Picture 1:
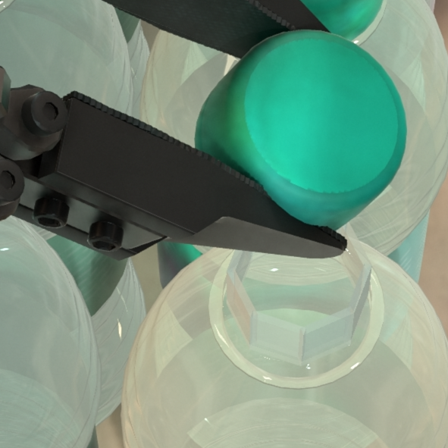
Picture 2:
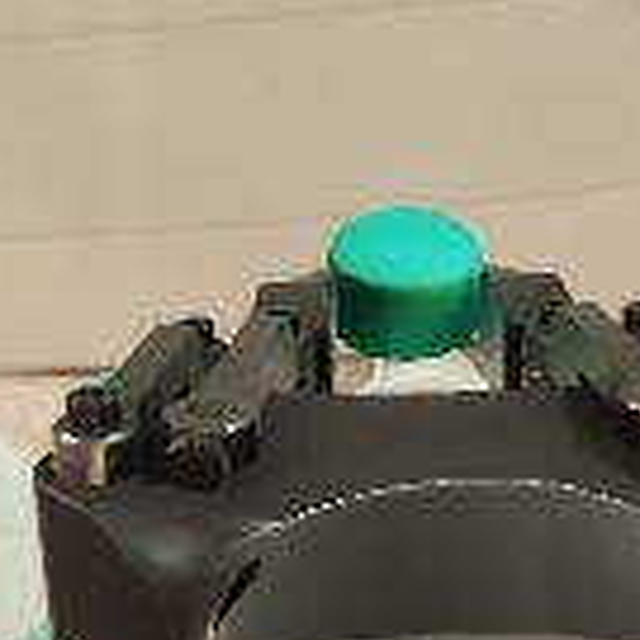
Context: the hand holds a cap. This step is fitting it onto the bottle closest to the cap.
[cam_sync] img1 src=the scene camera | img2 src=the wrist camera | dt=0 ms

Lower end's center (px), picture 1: (283,152)
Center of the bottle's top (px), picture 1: (299,267)
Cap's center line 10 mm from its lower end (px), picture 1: (304,131)
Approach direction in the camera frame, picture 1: [-0.04, 0.42, 0.90]
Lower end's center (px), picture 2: (404,314)
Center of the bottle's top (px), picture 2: (423,383)
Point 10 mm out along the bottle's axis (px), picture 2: (422,362)
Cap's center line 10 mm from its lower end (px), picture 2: (405,275)
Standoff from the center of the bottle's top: 37.0 mm
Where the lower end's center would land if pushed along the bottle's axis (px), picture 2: (410,399)
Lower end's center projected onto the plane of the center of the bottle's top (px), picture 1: (278,248)

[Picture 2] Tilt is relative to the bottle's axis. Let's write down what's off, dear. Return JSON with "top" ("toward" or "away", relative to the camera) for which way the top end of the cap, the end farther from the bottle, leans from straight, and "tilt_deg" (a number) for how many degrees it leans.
{"top": "away", "tilt_deg": 19.1}

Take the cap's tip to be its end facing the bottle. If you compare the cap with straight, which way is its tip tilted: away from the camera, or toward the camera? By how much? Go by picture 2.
Toward the camera, 19.1 degrees

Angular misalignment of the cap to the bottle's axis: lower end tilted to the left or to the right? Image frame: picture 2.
Left

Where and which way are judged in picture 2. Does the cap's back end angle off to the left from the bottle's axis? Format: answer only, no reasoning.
No

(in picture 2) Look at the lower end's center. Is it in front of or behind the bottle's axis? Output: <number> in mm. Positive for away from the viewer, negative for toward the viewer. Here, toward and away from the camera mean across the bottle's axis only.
-4.1

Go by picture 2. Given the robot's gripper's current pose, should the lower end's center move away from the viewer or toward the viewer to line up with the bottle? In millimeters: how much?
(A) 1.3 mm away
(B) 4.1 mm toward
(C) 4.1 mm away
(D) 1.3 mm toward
C

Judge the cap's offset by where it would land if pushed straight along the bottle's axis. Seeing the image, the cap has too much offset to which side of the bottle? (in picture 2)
The left

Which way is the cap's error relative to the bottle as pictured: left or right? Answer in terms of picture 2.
Left
